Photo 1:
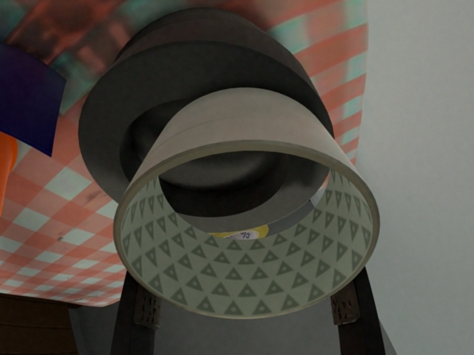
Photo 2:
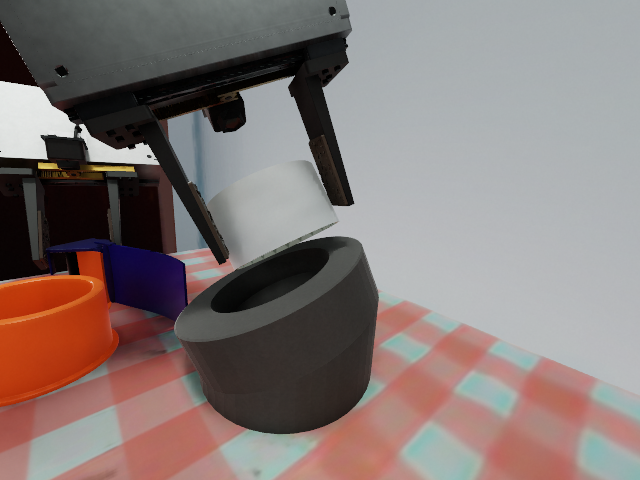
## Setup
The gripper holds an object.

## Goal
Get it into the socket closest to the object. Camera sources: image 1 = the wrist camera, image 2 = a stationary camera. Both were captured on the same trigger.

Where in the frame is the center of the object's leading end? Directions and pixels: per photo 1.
[244, 180]
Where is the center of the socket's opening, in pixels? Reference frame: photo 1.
[202, 172]
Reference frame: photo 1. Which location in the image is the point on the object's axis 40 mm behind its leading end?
[247, 255]
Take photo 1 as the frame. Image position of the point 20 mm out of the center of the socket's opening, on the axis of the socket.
[199, 206]
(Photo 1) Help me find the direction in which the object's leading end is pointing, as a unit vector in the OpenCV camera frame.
[0.00, -0.56, 0.83]
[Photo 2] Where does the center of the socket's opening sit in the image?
[271, 275]
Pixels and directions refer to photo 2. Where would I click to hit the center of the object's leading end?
[288, 245]
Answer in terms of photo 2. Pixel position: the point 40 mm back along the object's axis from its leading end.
[264, 195]
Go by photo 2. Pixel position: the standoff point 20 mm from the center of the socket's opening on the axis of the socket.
[259, 249]
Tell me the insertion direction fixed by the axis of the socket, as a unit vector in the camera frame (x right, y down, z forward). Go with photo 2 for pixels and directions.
[0.35, 0.90, 0.25]
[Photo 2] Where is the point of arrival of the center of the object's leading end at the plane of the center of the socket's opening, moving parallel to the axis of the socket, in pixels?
[294, 260]
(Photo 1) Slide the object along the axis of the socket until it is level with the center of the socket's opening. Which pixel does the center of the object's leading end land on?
[243, 160]
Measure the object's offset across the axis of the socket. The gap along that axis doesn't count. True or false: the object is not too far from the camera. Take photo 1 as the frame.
True
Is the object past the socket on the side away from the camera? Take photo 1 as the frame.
No
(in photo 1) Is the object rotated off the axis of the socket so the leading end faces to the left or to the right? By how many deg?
Right, 1.6 degrees
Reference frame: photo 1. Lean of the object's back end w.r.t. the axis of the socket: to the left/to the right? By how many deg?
Left, 1.6 degrees
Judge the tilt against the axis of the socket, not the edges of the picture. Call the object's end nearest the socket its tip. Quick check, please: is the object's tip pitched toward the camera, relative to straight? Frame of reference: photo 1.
No
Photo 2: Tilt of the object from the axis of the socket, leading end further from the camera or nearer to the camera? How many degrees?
Nearer, 15.3 degrees
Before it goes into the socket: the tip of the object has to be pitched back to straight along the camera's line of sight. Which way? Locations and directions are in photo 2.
Away from the lens
